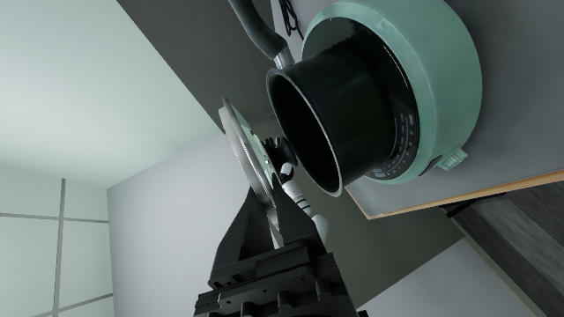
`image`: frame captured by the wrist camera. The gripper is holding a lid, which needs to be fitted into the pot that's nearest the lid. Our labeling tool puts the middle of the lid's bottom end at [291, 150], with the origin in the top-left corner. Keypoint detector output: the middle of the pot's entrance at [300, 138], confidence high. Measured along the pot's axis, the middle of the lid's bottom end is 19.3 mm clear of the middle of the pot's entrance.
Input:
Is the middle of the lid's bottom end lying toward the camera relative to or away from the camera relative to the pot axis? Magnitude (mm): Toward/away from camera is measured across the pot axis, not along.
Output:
Unclear from this view: somewhere between 21 mm toward and 3 mm away. A closer look or another angle would help.
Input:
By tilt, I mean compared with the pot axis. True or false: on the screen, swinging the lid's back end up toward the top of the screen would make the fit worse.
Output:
True
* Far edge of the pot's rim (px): [290, 144]
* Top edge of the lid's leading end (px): [285, 137]
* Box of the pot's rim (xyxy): [270, 74, 339, 192]
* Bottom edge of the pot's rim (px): [329, 192]
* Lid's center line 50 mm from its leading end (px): [259, 166]
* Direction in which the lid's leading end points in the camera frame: [0.89, -0.44, 0.12]
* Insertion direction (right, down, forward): [0.87, -0.48, 0.09]
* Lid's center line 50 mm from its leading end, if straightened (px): [260, 167]
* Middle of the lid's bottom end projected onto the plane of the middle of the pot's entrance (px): [303, 144]
